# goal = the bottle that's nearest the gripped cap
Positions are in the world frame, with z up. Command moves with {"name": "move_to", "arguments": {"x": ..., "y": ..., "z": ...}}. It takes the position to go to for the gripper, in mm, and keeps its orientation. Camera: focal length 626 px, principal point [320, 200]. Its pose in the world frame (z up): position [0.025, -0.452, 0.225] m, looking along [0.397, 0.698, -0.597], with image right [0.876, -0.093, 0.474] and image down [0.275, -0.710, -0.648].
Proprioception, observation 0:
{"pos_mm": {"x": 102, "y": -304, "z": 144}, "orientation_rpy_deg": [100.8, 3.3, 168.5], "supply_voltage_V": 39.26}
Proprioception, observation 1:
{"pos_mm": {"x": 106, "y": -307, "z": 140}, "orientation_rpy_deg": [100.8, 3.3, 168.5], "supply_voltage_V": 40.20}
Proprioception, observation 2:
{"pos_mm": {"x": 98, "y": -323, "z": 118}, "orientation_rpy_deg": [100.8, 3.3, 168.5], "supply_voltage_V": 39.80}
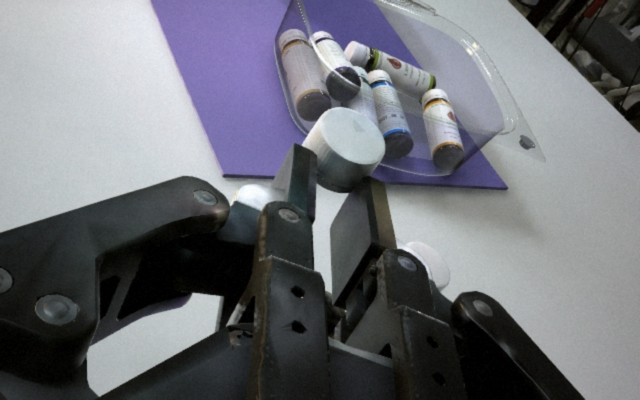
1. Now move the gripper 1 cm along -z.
{"name": "move_to", "arguments": {"x": 98, "y": -323, "z": 108}}
